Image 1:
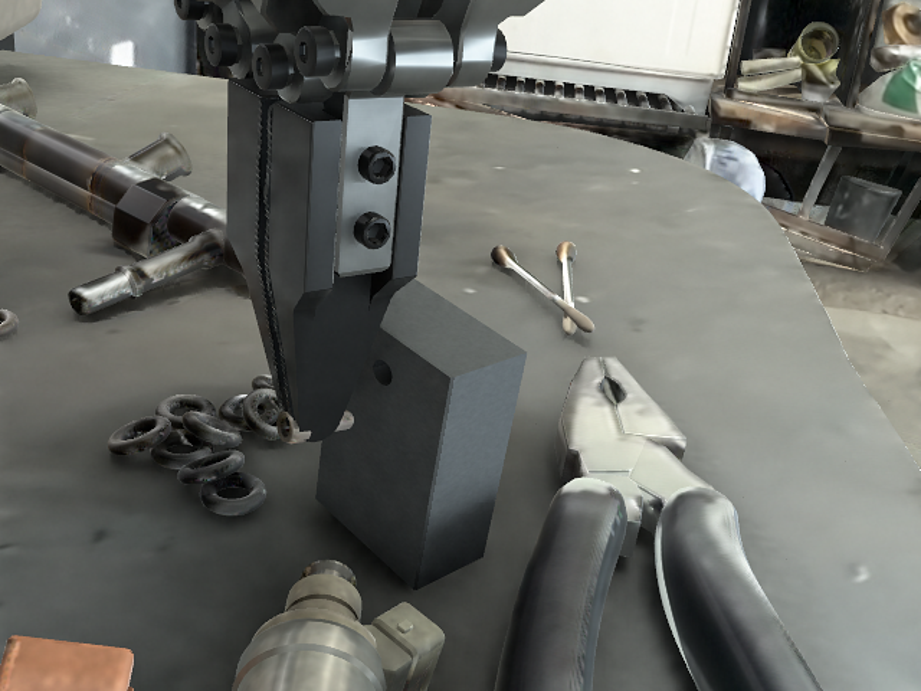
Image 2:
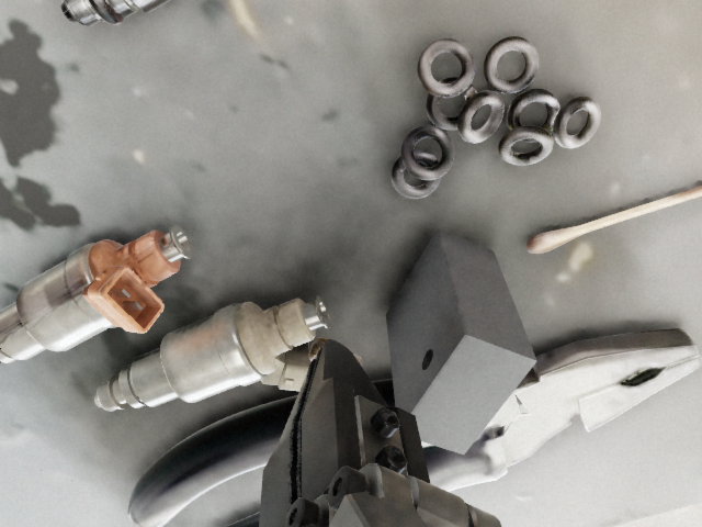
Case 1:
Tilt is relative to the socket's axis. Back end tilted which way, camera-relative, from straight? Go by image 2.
Toward the camera.
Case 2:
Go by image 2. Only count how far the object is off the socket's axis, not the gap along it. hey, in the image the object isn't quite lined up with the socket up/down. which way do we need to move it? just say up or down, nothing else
up
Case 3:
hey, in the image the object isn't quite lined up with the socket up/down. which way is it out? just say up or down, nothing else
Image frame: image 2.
down
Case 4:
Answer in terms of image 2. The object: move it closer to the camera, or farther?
Closer
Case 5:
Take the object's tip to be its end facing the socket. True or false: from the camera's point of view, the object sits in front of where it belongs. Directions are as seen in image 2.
False
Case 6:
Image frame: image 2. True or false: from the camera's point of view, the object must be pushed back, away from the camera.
False
